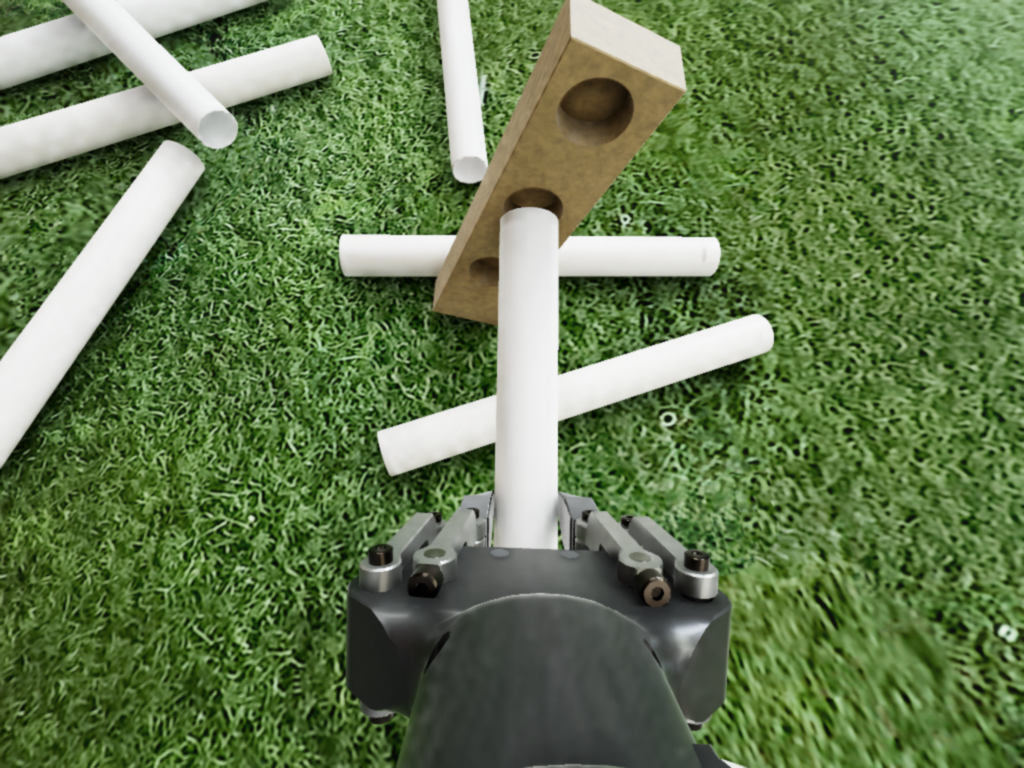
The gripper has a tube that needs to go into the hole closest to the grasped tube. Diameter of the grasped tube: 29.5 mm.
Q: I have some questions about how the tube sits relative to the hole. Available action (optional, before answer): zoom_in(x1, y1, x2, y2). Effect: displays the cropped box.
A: zoom_in(350, 160, 620, 430)
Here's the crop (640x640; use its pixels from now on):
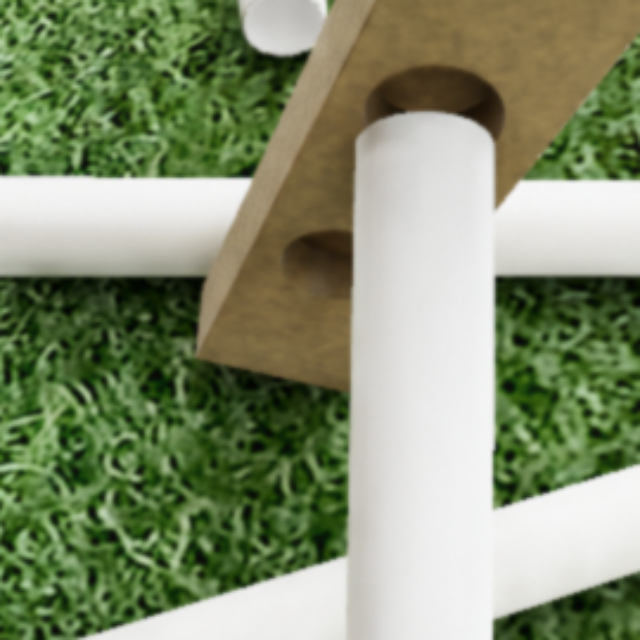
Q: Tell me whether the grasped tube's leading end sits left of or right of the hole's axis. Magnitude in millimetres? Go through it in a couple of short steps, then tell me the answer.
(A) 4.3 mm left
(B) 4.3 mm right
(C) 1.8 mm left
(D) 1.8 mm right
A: Leading end at x=424, y=146, hole at x=433, y=119
Gap along the axis ≈ 4.3 mm
Pushed straight in, it lands at x=425, y=130
Its miss has a component of 8.6 px left
Scale that way ≈ 4.66 px/mm
Offset = 8.6 / 4.66 = 1.8 mm
Final answer: C
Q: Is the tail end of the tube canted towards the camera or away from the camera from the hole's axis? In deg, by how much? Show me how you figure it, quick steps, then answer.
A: Leading end at x=424, y=146
50 mm back along its center line: x=422, y=372
If it were straight, that would be at x=419, y=348
The difference has a component of 29.5 px away from the camera
At about 2.53 px/mm, that's 29.5 / 2.53 = 11.7 mm
Its tail end leans asin(11.7 / 50) = 14° that way, so its leading end points towards the camera
Final answer: 14° away
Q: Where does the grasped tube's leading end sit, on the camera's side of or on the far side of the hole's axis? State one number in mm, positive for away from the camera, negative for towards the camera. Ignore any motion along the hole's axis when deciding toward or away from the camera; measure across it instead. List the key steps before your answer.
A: Leading end at x=424, y=146, hole at x=433, y=119
Gap along the axis ≈ 4.3 mm
Pushed straight in, it lands at x=425, y=130
Its miss has a component of 11.3 px away from the camera
Scale that way ≈ 3.3 px/mm
Offset = 11.3 / 3.3 = 3.4 mm
Final answer: 3.4
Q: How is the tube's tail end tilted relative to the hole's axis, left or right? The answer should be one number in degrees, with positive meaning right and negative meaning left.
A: 1
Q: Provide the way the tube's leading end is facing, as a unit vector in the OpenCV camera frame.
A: [0.02, -0.99, 0.14]
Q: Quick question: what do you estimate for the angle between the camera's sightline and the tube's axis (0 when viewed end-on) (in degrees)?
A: 63
